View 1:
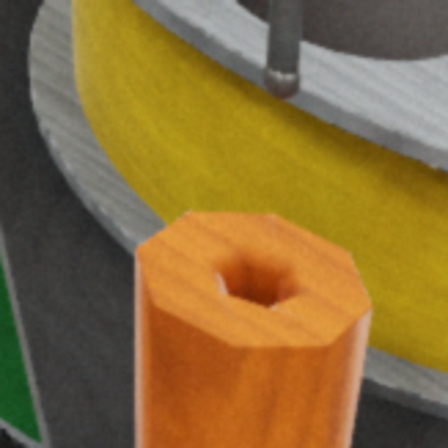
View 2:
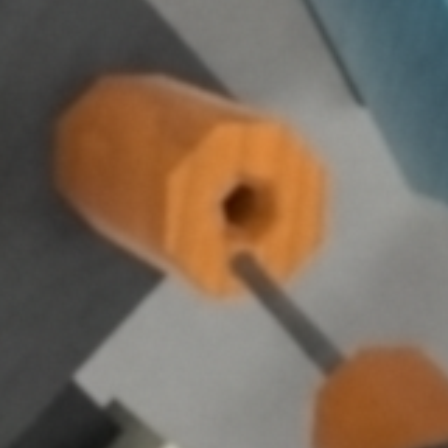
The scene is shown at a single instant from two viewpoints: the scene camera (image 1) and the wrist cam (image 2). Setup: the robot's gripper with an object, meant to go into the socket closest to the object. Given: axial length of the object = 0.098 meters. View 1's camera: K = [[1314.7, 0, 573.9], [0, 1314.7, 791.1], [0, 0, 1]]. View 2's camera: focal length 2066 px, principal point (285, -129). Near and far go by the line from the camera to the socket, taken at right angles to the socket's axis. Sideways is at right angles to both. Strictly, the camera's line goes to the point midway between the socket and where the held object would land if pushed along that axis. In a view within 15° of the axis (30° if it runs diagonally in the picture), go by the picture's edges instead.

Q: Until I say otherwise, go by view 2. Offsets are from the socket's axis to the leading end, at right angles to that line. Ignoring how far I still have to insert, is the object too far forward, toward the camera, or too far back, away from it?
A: It's too far forward.
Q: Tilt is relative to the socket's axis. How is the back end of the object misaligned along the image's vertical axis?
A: Tilted down
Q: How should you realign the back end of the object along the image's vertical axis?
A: Tilt it up
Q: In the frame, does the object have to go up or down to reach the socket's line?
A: It has to go up in the frame.
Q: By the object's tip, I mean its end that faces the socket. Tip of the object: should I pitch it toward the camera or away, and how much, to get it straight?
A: Toward, 3°
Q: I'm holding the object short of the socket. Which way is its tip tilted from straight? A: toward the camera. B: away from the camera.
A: B
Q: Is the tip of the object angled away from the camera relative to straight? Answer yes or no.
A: yes
